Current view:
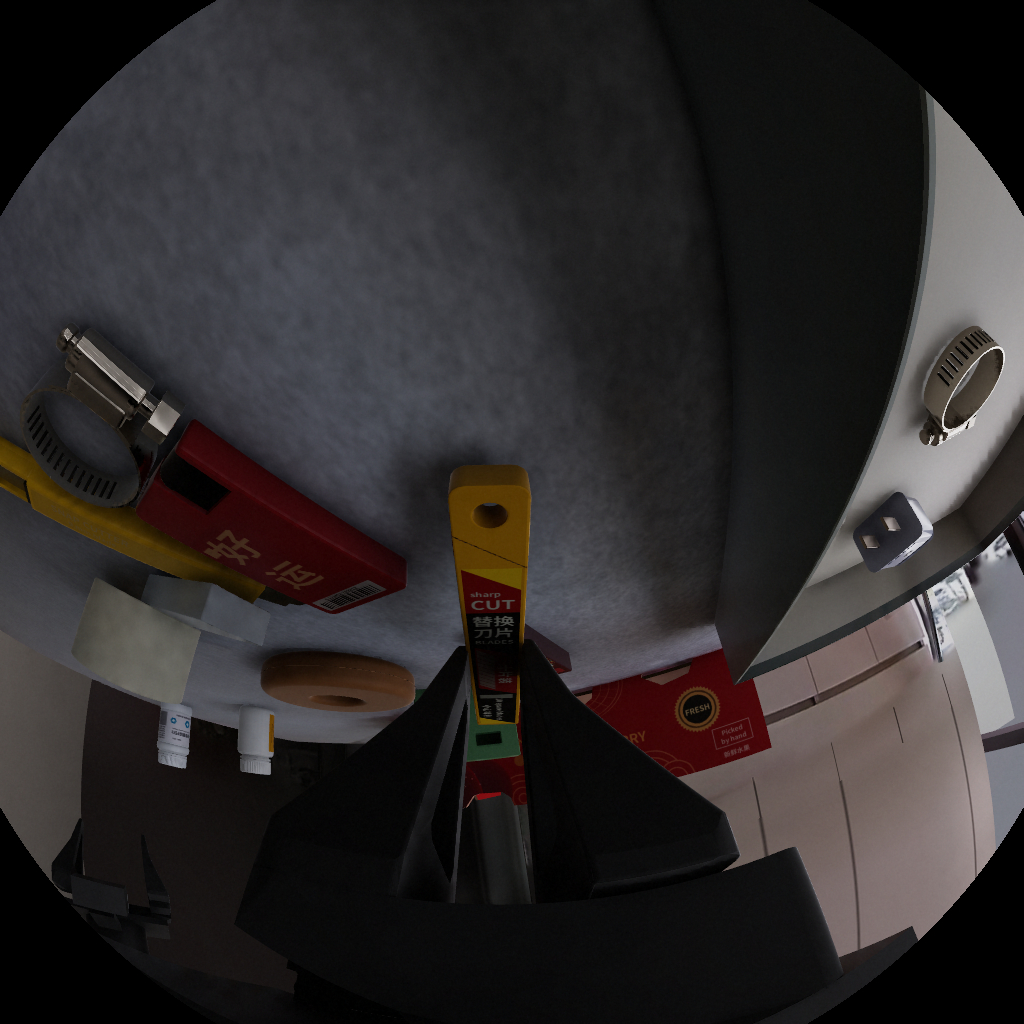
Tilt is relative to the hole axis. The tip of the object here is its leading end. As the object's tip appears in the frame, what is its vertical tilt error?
Tip tilted down
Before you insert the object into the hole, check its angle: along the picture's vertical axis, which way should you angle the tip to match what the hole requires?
Up
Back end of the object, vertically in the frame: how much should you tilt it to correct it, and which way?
15°, down
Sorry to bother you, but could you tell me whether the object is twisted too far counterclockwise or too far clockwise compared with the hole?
Clockwise
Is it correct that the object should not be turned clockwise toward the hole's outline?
Yes
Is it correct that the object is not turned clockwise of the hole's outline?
No
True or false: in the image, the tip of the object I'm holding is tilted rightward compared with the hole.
True
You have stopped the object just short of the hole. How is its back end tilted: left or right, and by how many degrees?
Left, 4°
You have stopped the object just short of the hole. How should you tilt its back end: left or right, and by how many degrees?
Right, 4°
